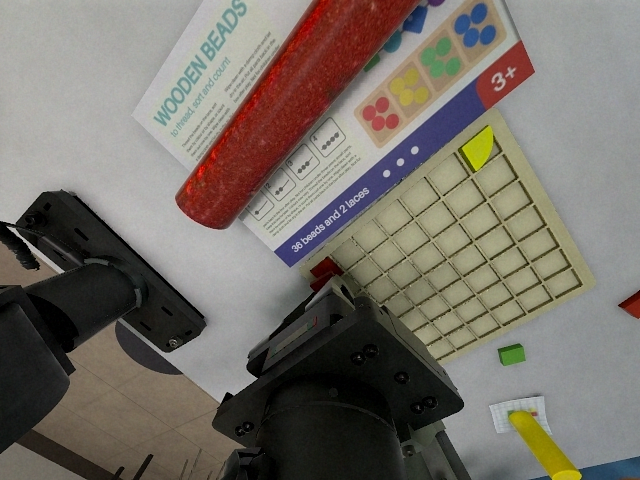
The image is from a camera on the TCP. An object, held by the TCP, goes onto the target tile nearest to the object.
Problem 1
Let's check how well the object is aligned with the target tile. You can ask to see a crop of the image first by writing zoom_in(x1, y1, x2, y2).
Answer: zoom_in(300, 220, 400, 320)
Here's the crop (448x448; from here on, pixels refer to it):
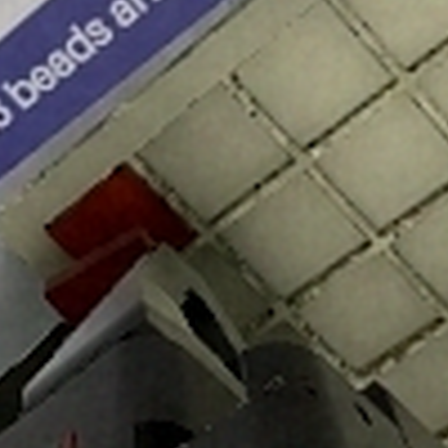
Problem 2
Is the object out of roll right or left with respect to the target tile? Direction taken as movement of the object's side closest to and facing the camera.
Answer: Right
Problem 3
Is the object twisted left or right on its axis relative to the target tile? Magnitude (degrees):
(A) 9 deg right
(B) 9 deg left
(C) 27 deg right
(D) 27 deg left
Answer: A
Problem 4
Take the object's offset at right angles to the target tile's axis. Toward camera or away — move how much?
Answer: 4.0 mm toward the camera.
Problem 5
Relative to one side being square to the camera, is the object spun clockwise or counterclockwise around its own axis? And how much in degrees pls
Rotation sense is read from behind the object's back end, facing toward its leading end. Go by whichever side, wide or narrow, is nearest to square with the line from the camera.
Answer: 35 deg counterclockwise
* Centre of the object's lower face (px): x=124, y=293
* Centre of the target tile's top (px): x=121, y=236
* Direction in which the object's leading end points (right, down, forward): [0.04, -0.36, 0.93]
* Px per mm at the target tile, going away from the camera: 3.8
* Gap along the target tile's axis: 17.5 mm
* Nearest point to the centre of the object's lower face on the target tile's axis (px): x=120, y=277
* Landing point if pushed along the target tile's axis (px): x=124, y=251
